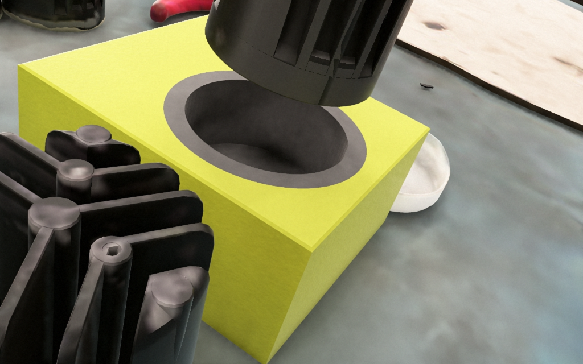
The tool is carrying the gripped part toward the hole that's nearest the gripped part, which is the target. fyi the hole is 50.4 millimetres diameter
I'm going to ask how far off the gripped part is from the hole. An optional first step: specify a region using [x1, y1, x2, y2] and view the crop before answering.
[60, 0, 370, 310]
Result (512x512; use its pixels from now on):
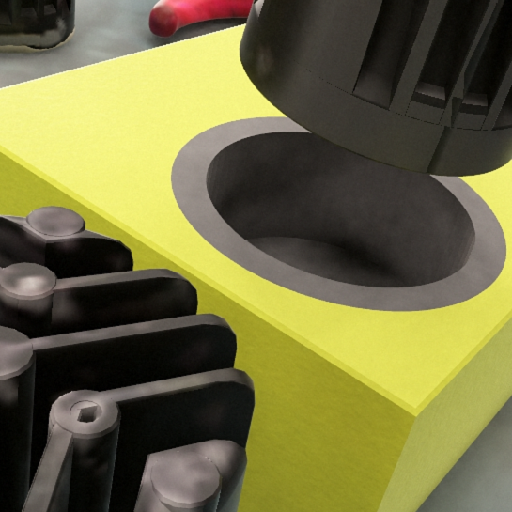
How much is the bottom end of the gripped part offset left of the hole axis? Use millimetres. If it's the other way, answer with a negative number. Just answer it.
-0.9
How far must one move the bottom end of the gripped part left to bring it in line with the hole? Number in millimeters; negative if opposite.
0.9
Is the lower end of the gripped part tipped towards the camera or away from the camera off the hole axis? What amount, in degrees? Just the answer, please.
1 degree away
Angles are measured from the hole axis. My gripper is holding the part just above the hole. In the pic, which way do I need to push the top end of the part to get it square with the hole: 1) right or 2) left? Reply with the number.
2
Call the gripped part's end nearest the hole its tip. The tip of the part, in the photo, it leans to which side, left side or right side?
left
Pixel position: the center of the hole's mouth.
[344, 201]
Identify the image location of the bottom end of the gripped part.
[382, 92]
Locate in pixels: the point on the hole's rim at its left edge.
[211, 161]
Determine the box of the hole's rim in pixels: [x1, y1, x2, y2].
[207, 131, 474, 287]
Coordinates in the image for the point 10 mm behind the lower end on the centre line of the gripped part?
[402, 38]
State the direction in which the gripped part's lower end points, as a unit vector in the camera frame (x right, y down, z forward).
[-0.33, 0.74, 0.58]
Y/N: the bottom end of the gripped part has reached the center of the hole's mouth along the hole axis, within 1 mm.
No
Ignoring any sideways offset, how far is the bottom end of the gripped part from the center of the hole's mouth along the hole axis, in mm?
22.4 mm
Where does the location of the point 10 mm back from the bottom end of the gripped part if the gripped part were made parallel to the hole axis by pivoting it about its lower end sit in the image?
[398, 36]
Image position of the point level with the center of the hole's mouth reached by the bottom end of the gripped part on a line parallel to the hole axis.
[349, 203]
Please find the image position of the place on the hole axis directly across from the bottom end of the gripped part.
[376, 90]
